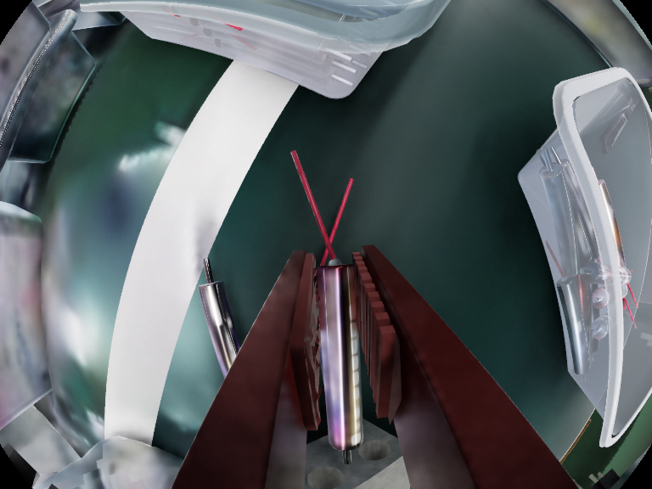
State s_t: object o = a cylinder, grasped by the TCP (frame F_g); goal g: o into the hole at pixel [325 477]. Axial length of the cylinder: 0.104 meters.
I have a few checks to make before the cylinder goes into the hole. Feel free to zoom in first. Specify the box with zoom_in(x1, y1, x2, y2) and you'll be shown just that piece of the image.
zoom_in(280, 359, 410, 489)
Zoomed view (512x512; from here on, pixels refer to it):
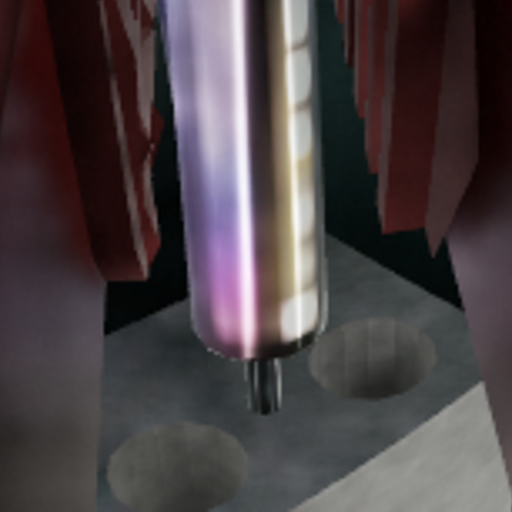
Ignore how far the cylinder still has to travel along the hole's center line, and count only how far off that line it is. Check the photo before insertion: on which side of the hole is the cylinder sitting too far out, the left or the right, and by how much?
The right, 8 mm
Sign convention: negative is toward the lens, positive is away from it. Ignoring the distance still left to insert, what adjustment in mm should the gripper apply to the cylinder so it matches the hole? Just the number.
-2
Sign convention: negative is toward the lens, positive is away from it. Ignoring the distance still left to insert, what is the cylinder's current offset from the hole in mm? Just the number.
2
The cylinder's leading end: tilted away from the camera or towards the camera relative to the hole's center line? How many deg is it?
Towards, 4 degrees
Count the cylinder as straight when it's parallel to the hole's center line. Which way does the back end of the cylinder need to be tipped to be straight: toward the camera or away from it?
The back end needs to be tipped toward the camera.
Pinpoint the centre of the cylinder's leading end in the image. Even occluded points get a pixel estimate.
(264, 407)
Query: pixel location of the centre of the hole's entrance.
(177, 468)
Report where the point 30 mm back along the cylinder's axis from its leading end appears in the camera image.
(247, 138)
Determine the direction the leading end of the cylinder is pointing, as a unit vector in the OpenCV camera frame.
[0.07, 0.99, -0.08]
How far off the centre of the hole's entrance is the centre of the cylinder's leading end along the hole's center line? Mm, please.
5 mm
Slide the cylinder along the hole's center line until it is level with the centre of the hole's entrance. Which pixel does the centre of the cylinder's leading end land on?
(267, 442)
